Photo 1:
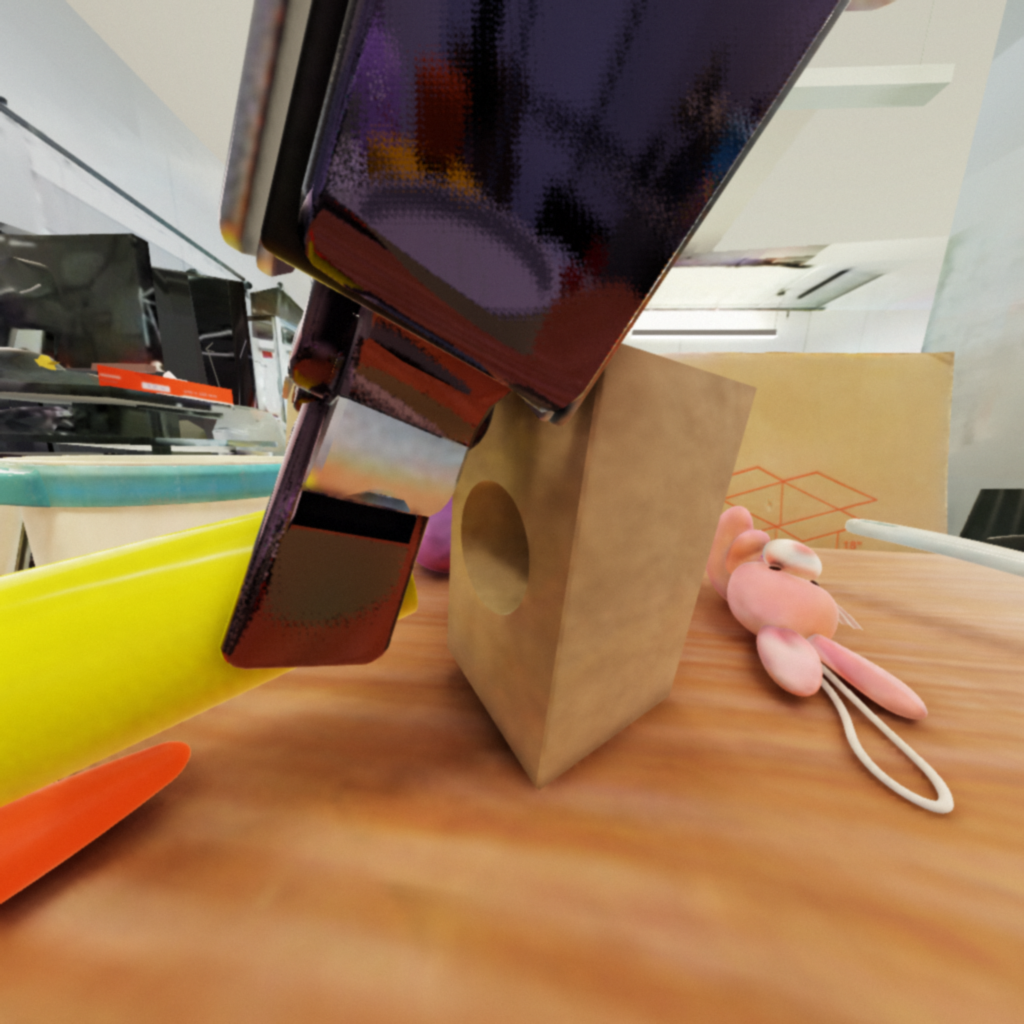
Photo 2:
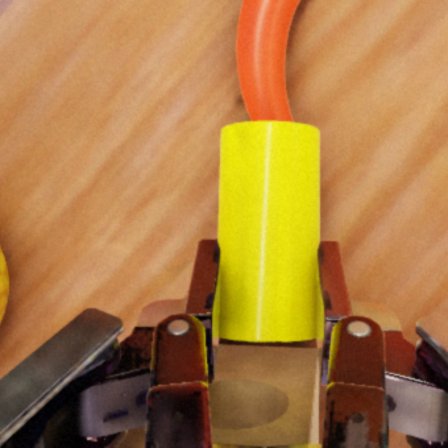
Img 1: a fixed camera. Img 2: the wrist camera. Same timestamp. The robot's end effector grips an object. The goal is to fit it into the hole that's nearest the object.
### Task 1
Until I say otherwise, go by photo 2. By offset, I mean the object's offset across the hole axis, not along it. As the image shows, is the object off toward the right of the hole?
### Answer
Yes

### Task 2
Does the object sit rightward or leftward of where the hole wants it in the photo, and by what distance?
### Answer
Rightward, 9.2 mm

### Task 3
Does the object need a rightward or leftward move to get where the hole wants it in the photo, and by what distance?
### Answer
Leftward, 9.2 mm

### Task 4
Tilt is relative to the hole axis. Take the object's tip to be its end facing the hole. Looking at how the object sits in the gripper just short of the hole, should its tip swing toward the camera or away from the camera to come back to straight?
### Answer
Its tip should swing 12.7° away from the camera.

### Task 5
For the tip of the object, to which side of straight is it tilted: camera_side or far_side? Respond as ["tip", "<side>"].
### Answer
["tip", "camera_side"]
